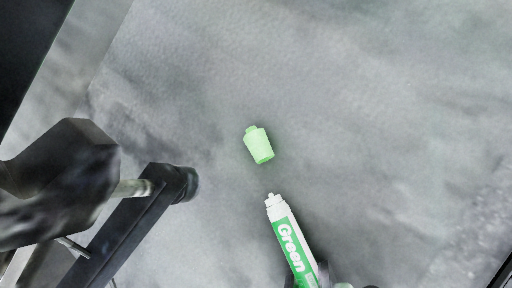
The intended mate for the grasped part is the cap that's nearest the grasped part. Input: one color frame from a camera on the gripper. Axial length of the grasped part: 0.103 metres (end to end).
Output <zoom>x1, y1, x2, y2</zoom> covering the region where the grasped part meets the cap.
<zoom>180, 120, 300, 240</zoom>
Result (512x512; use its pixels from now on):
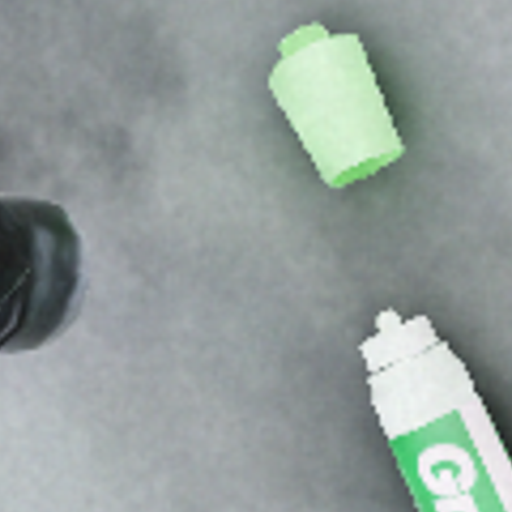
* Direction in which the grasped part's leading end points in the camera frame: [-0.41, -0.87, 0.28]
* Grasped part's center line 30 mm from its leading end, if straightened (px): (460, 472)
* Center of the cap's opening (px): (365, 167)
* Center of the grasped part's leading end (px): (383, 311)
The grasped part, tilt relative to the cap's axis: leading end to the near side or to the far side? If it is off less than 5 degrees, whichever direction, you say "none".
none
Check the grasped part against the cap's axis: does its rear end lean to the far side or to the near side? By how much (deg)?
Near side, 1 degree
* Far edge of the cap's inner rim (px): (367, 174)
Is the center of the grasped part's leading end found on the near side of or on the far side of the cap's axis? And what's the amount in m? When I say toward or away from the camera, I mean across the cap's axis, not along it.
Unclear from this view: probably between 0.008 m to the near side and 0.010 m to the far side. I'd look again from closer, or from another side.
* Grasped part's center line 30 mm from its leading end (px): (458, 473)
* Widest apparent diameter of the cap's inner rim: 75 px
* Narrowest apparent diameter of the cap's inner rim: 14 px
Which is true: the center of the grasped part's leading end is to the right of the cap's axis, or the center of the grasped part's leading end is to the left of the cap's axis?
Left
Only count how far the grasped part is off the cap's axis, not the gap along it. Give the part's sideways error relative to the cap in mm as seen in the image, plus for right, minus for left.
-8 mm
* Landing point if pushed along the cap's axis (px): (325, 190)
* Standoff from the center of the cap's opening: 0.024 m
